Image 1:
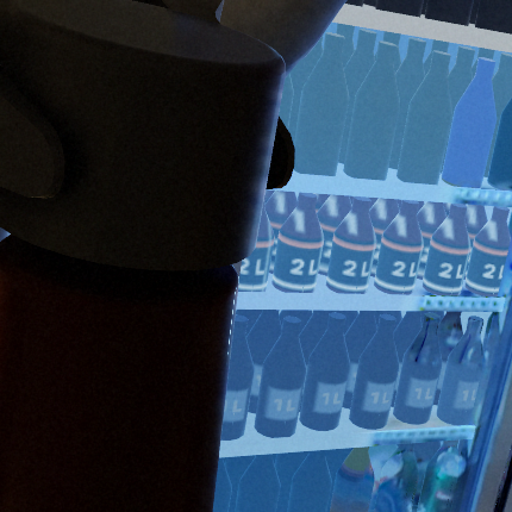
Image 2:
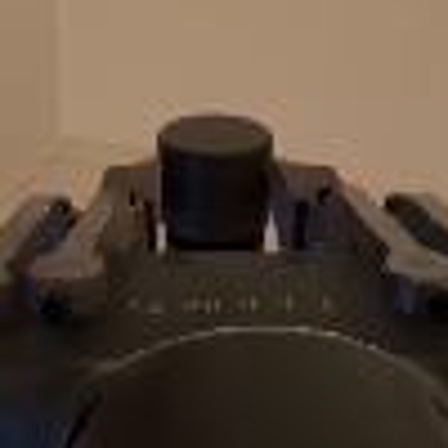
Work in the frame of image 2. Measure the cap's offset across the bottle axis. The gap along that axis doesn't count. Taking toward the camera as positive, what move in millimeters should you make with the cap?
-1 mm

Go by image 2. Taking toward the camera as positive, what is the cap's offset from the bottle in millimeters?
1 mm
